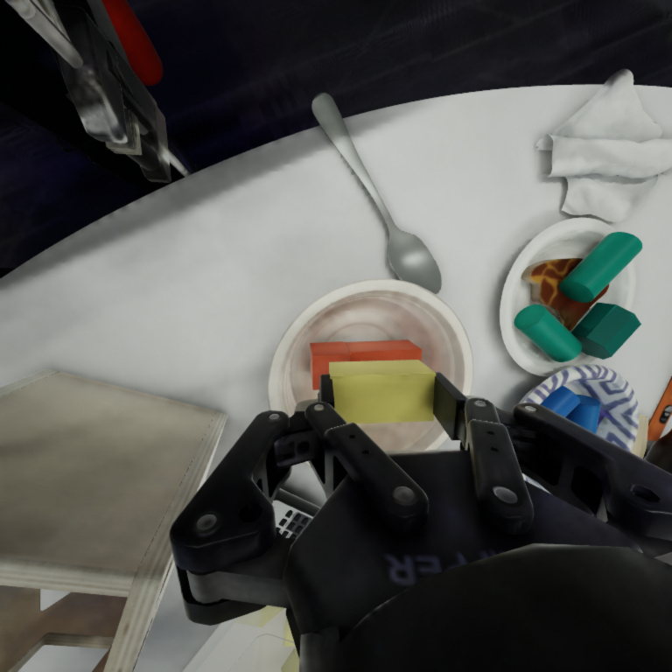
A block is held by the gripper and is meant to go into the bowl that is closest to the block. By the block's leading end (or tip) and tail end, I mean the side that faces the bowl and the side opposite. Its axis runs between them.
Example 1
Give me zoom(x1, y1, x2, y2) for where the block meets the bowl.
zoom(180, 170, 580, 570)
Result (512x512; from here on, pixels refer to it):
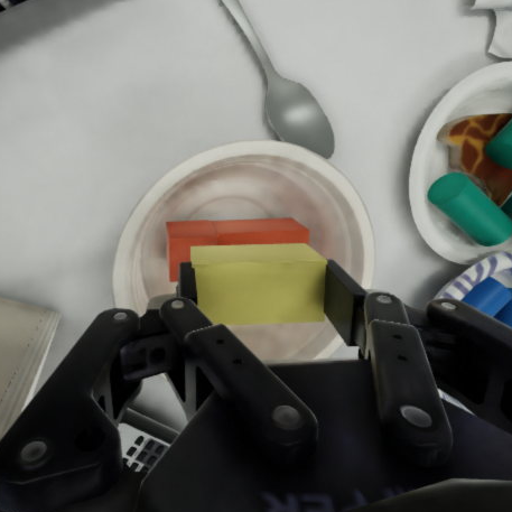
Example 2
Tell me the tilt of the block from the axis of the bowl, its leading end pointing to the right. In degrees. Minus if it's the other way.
7.1
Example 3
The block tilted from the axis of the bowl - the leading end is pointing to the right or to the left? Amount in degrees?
7.1° right
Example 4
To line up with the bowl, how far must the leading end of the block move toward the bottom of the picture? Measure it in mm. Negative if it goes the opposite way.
10.4
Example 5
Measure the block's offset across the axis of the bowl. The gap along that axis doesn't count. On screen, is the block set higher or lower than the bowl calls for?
higher
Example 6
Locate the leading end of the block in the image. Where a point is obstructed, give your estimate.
(247, 271)
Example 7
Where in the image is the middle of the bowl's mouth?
(252, 278)
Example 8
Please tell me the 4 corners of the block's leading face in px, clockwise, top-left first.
(190, 245), (305, 242), (303, 296), (191, 299)
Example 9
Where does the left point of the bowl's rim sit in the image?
(126, 287)
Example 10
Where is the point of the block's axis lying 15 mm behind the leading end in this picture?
(253, 282)
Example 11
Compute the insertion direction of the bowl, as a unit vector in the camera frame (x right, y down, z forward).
[-0.17, -0.21, 0.96]
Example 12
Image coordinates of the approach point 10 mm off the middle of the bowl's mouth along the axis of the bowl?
(258, 285)
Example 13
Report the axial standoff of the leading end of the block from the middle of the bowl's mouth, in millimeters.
14.3
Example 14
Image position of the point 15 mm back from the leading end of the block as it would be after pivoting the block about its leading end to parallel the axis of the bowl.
(257, 282)
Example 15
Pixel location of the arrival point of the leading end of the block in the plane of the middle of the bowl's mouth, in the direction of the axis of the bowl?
(240, 262)
